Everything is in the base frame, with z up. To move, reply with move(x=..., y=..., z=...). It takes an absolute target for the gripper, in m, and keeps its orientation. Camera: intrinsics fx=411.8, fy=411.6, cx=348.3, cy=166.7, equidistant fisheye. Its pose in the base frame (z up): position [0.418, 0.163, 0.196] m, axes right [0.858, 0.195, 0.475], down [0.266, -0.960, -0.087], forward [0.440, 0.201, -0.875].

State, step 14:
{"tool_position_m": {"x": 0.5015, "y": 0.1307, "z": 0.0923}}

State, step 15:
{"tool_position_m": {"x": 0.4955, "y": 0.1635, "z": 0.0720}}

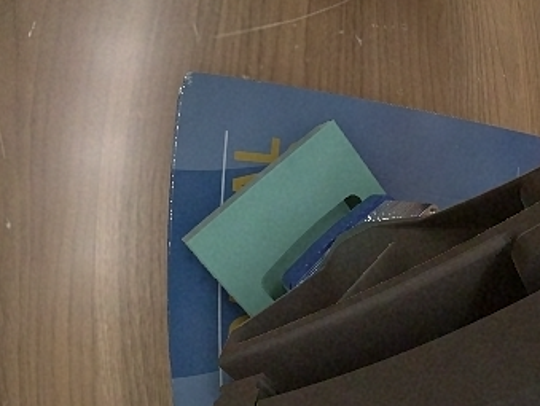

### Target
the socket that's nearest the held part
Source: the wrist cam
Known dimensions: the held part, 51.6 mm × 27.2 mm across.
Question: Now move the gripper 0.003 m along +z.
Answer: move(x=0.4955, y=0.1635, z=0.0750)

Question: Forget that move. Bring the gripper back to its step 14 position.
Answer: move(x=0.5015, y=0.1307, z=0.0923)
